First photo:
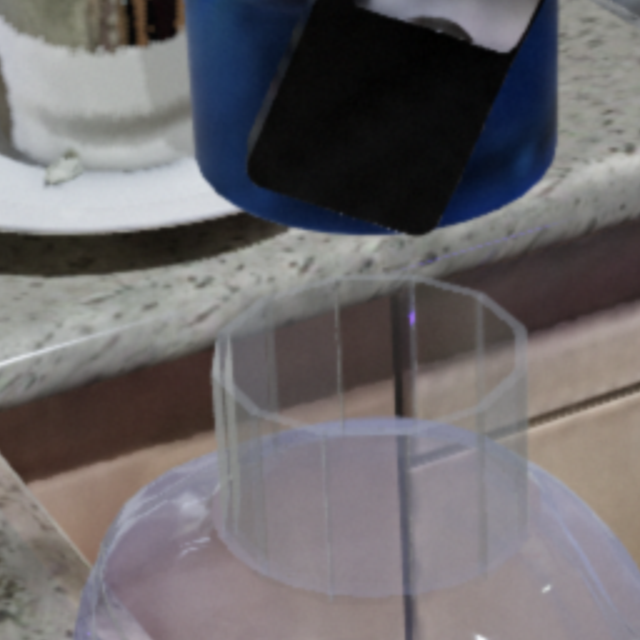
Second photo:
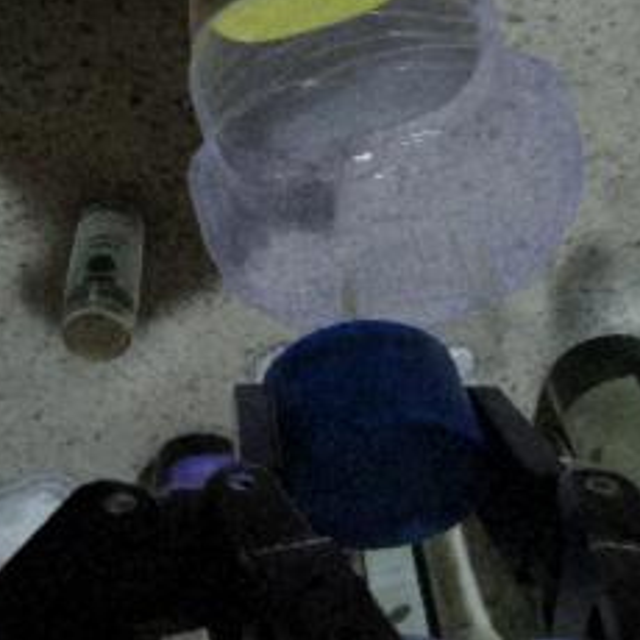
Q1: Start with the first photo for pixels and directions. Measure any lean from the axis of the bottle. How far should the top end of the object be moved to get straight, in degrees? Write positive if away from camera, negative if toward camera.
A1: +2°
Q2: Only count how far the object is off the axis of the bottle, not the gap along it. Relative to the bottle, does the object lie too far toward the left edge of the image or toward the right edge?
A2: It lies too far toward the right edge.
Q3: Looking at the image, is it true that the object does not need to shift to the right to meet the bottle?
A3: Yes
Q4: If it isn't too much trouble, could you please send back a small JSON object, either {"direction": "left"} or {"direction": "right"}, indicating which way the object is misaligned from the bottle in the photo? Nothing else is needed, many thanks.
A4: {"direction": "right"}
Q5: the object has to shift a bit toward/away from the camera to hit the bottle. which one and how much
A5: toward, 19.8 mm
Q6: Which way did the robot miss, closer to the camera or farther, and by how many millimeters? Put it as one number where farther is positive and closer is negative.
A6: +19.8 mm
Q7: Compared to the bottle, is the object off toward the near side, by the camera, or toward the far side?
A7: Toward the far side, 19.8 mm.
